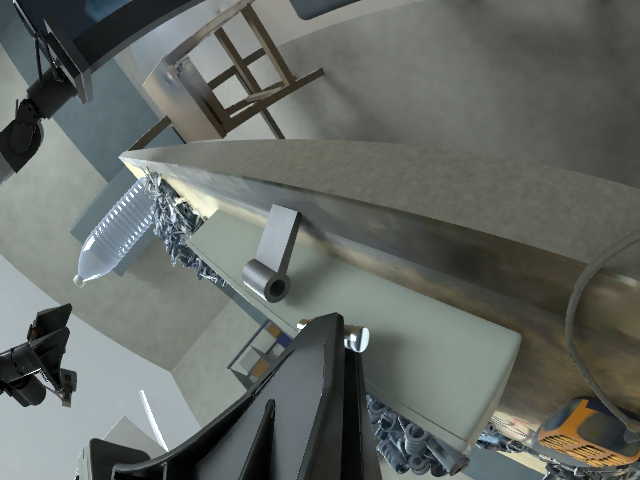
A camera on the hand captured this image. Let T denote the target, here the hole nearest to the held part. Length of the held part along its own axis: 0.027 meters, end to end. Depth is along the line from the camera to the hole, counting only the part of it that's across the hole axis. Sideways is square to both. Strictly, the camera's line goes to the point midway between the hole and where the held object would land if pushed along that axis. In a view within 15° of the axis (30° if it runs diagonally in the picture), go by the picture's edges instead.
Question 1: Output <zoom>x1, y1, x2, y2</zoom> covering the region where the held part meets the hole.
<zoom>210, 220, 400, 410</zoom>
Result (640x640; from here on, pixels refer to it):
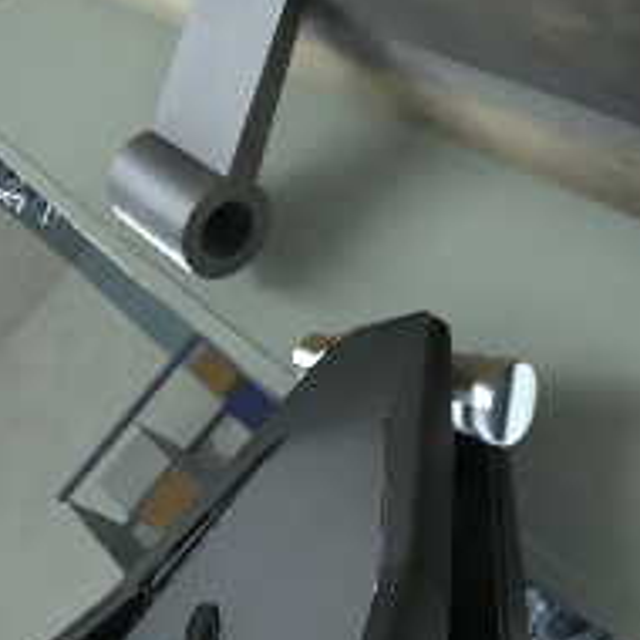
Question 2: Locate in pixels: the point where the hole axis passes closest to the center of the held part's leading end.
(362, 320)
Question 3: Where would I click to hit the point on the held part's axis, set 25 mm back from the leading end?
(498, 399)
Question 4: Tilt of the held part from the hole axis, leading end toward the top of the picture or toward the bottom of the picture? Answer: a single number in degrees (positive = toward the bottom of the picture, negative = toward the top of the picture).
18
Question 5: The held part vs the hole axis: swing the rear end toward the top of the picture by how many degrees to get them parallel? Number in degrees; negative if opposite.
-18
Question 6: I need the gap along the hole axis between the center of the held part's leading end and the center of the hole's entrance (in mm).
26.8 mm
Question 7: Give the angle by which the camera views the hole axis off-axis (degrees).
45 degrees
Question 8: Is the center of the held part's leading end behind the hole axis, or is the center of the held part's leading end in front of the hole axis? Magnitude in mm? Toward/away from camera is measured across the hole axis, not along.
in front, 4.0 mm
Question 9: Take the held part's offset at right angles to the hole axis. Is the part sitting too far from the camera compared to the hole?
No
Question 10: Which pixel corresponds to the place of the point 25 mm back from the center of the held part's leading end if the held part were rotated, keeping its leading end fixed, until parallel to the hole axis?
(473, 475)
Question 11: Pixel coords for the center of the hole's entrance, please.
(228, 229)
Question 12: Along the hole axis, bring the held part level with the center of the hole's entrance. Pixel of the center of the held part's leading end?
(179, 260)
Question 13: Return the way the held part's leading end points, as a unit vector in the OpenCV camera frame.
[-0.78, 0.02, 0.63]
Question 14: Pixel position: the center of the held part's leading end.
(309, 359)
